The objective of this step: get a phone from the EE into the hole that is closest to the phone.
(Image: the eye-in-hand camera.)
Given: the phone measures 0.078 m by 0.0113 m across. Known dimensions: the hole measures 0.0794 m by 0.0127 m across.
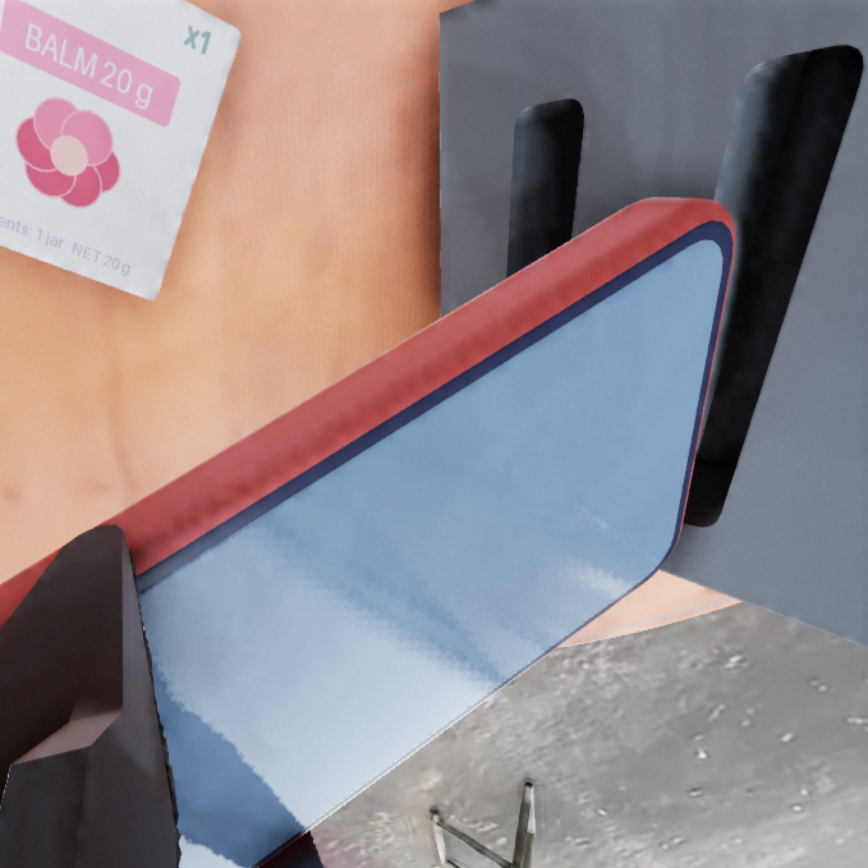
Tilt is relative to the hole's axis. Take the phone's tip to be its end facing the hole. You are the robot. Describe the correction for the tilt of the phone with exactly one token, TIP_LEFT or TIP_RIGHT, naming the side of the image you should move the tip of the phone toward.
TIP_LEFT

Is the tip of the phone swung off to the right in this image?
Yes.

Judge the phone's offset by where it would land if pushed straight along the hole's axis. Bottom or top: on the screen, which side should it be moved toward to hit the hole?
top

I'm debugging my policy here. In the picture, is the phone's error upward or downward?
Downward

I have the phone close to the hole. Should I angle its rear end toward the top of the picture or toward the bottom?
Top
